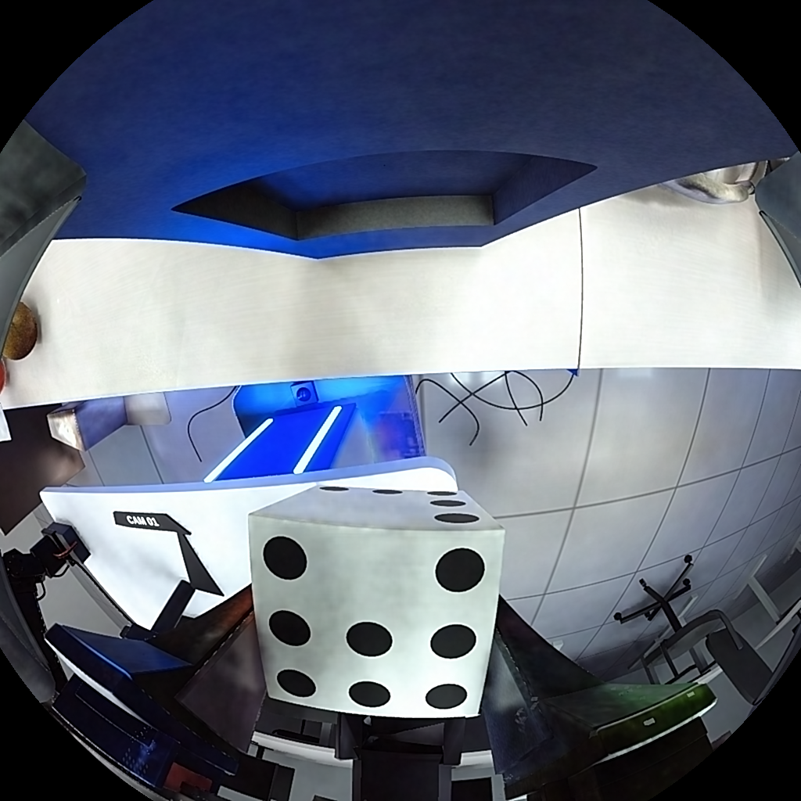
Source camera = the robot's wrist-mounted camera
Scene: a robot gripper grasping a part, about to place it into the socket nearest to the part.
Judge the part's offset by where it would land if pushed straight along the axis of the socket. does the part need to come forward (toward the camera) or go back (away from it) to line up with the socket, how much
forward, 3.2 mm
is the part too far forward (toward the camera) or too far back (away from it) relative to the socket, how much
too far back, 3.2 mm
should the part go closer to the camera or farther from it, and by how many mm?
closer to the camera, 3.2 mm
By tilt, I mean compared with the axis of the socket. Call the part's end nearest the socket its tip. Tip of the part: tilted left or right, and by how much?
Right by 8°
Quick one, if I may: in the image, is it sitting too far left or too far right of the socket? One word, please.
left
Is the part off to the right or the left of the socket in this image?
The left
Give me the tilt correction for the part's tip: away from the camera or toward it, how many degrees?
Toward the camera, 28°
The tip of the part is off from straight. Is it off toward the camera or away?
away
